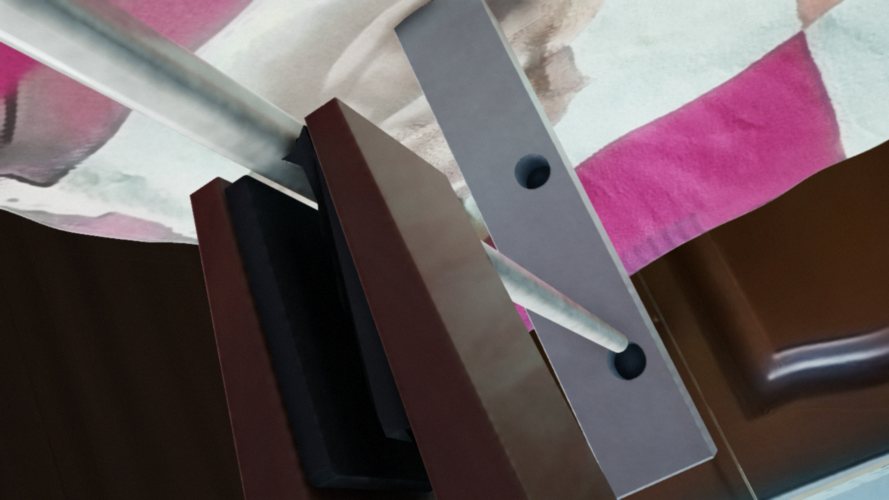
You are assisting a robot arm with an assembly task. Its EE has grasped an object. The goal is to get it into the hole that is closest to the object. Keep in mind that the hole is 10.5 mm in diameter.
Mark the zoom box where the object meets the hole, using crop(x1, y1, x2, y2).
crop(570, 300, 680, 410)
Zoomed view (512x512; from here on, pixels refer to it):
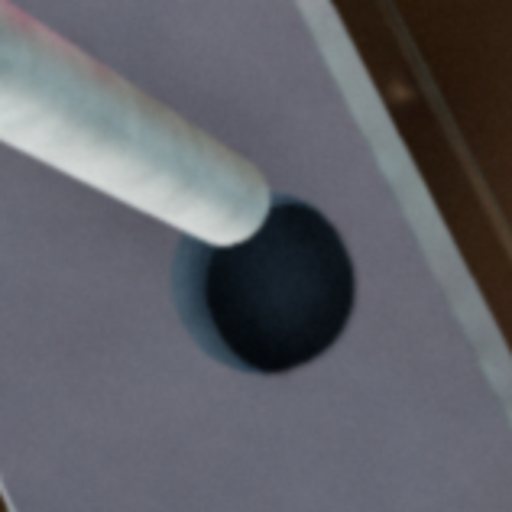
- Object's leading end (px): (230, 203)
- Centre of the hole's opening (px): (261, 282)
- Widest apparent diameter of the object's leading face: 91 px
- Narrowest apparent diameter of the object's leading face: 87 px
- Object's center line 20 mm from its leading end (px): (109, 133)
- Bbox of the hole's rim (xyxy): [170, 191, 354, 373]
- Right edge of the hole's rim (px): (354, 281)
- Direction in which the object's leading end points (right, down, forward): [0.45, 0.25, 0.85]
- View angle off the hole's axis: 7°
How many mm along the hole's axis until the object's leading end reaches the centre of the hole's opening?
Hard to tell when looking along the axis: roughly 12 to 39 mm. A look from the side would help.
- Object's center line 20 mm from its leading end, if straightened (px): (175, 181)
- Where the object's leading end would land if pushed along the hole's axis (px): (301, 230)
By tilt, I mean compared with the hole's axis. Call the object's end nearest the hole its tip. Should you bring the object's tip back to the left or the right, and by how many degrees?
The left, 9°
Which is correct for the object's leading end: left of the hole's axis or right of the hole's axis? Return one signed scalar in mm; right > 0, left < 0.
2.4
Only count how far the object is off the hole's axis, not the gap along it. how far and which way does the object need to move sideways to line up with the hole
2.4 mm left
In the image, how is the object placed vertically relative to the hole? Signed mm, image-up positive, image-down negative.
+3.0 mm
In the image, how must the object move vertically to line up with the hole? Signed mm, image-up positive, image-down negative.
-3.0 mm
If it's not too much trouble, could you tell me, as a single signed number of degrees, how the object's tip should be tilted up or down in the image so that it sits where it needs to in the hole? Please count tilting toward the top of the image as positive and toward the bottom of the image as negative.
+7°
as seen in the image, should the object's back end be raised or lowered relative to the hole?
it should be lowered.
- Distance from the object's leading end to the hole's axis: 3.8 mm
